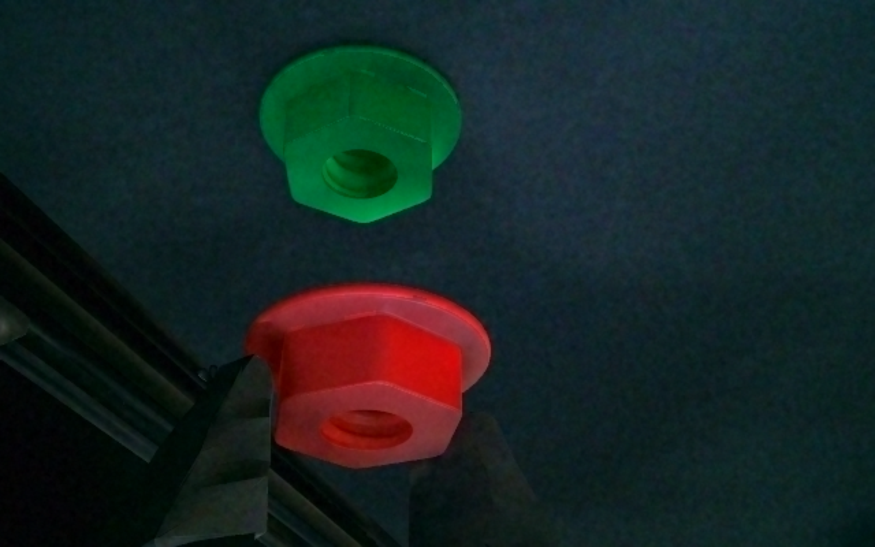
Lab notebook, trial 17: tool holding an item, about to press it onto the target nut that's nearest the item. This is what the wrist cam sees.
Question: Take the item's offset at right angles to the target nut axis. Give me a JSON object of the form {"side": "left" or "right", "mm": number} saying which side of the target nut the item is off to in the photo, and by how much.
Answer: {"side": "right", "mm": 2}
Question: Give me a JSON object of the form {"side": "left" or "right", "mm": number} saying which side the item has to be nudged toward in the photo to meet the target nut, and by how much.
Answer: {"side": "left", "mm": 2}
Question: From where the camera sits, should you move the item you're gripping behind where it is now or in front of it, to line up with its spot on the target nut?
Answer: Behind
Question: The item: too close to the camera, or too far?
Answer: Too close
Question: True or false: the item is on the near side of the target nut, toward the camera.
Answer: True
